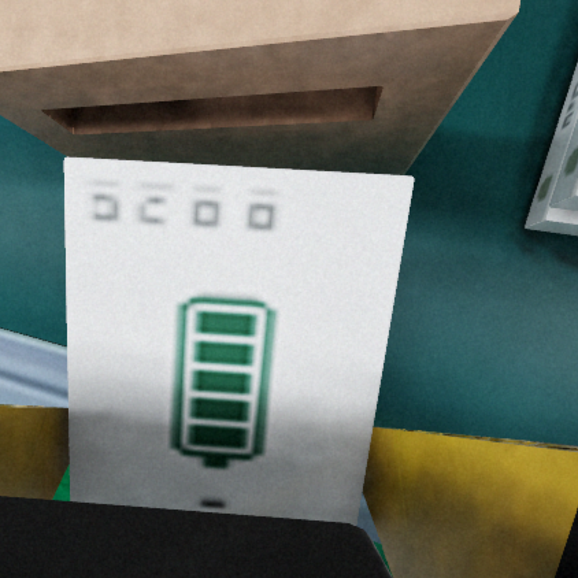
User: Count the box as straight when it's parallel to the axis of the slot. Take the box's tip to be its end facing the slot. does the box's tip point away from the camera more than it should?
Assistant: no
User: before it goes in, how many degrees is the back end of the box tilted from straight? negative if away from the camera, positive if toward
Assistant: -5°
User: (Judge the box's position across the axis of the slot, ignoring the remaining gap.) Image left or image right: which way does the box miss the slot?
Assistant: Image right
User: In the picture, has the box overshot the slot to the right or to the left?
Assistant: It has overshot to the right.
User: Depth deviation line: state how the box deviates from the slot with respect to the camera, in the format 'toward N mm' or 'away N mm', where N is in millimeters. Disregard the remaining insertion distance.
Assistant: toward 3.5 mm
